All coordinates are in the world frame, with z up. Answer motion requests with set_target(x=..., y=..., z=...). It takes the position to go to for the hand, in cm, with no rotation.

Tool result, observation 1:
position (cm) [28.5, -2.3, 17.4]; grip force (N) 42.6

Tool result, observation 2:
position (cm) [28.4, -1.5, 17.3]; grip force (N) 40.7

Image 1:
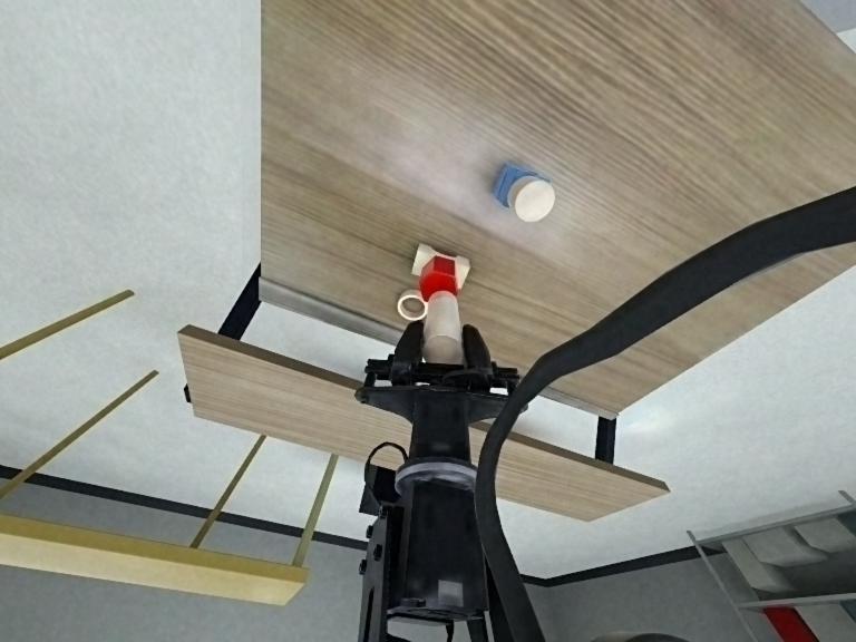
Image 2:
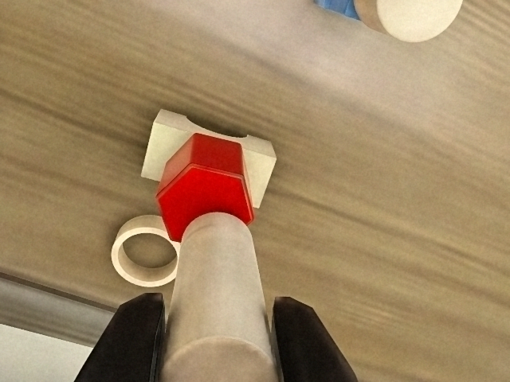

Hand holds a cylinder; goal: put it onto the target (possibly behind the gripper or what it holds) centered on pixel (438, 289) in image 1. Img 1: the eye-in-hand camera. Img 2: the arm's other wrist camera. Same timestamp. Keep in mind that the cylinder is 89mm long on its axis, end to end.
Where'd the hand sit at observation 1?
[28.5, -2.3, 17.4]
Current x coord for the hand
28.4 cm
